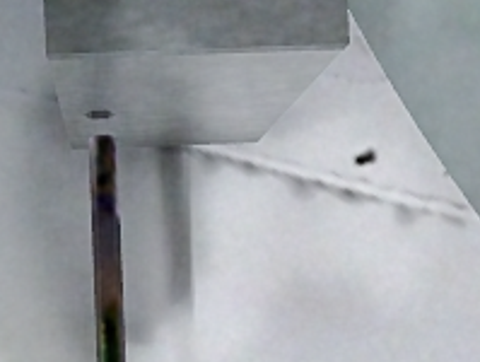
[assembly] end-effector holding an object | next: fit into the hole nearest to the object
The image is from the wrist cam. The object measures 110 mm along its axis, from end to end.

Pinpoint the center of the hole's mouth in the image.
(99, 114)
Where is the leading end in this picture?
(102, 138)
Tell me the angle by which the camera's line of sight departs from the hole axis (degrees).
73°
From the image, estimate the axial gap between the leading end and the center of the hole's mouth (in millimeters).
4.1 mm
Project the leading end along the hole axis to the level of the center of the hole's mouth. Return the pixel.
(101, 117)
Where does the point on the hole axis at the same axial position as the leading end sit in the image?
(100, 136)
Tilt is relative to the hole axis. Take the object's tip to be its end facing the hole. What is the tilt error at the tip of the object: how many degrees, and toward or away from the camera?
4° away from the camera
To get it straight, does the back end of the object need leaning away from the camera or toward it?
Away from the camera
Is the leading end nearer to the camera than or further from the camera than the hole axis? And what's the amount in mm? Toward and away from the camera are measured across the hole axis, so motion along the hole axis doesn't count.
Further, 1.6 mm
